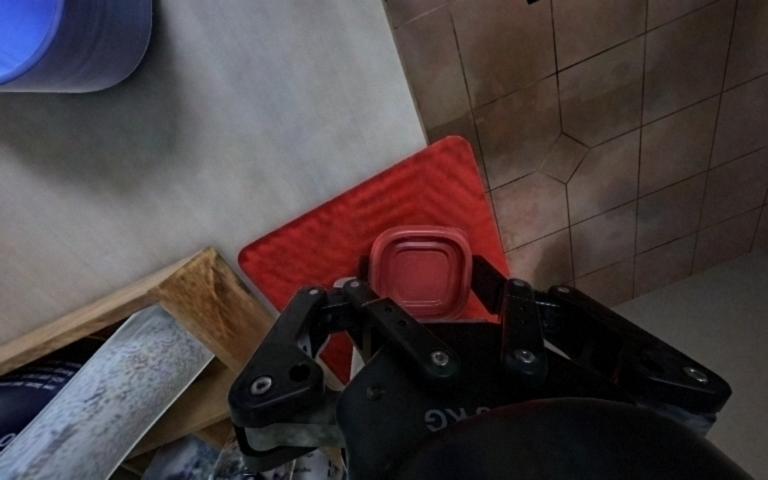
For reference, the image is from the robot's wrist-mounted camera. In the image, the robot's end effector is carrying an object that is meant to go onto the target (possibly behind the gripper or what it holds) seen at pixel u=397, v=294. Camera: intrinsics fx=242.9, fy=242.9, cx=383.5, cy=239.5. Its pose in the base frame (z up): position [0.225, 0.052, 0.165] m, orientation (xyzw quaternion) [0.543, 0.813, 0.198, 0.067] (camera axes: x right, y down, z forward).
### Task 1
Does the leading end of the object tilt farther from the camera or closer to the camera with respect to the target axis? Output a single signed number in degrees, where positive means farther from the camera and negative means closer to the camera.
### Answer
15
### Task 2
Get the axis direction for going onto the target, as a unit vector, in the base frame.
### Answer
[0.00, 0.00, -1.00]
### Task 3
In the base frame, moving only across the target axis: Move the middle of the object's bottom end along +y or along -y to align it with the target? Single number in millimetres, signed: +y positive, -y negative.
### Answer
1
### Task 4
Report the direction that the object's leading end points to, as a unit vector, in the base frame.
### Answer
[0.21, 0.15, -0.97]
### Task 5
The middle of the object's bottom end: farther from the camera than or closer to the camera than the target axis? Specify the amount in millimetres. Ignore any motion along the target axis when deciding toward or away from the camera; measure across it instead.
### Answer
26 mm closer
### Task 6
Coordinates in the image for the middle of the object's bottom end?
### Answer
(420, 272)
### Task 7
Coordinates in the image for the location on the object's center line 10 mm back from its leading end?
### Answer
(423, 276)
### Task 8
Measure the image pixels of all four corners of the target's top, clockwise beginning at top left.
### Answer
(225, 253), (465, 127), (526, 324), (354, 398)
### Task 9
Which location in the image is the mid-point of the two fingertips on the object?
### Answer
(418, 264)
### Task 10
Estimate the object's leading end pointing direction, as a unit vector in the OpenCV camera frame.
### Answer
[-0.05, -0.15, 0.99]
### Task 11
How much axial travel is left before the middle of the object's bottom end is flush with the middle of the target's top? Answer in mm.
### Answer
20 mm
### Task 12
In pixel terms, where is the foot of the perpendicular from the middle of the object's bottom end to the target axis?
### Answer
(402, 310)
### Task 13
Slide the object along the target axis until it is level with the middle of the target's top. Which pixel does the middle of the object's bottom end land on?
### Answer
(414, 259)
